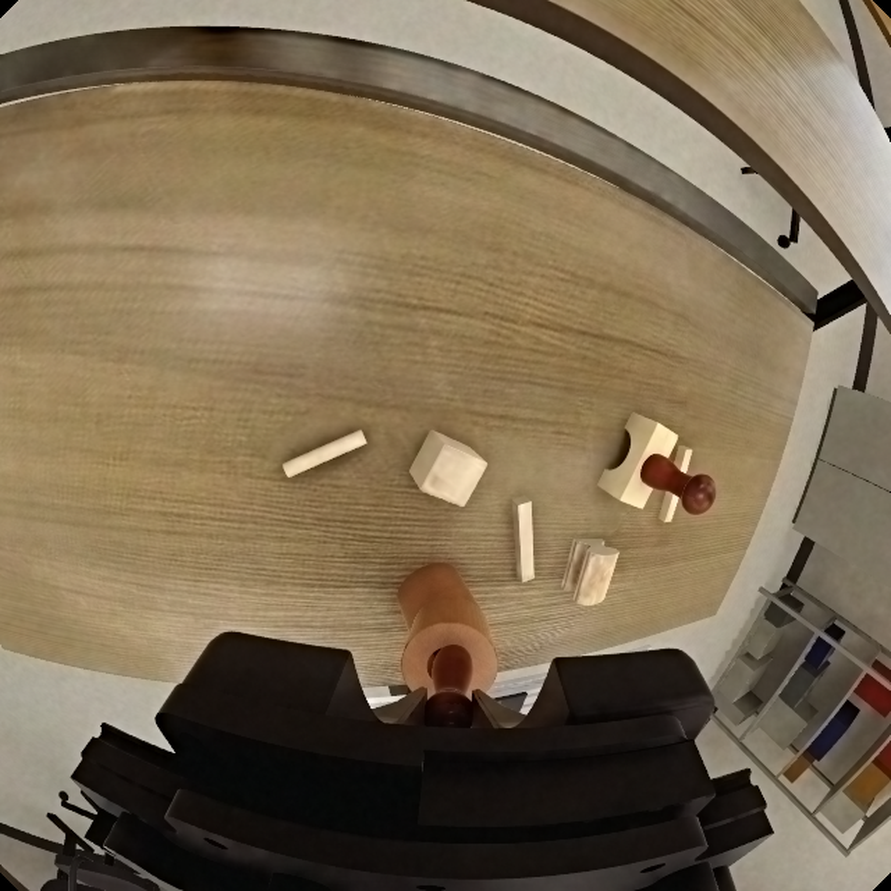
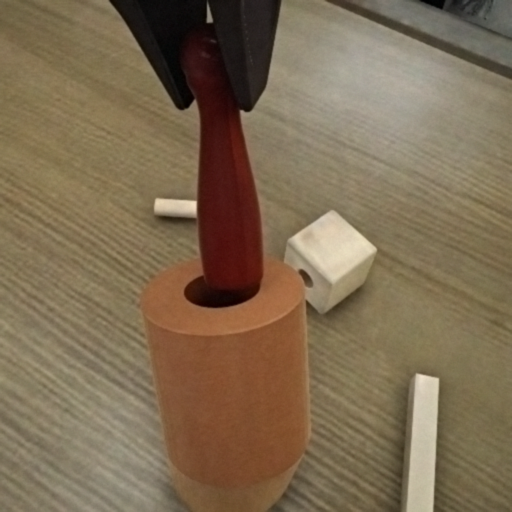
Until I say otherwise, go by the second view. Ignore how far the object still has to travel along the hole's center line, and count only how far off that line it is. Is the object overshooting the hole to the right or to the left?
right
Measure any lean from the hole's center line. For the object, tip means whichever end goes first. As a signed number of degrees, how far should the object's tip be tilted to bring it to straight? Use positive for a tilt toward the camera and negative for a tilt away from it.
-3°
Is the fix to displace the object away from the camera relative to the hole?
No
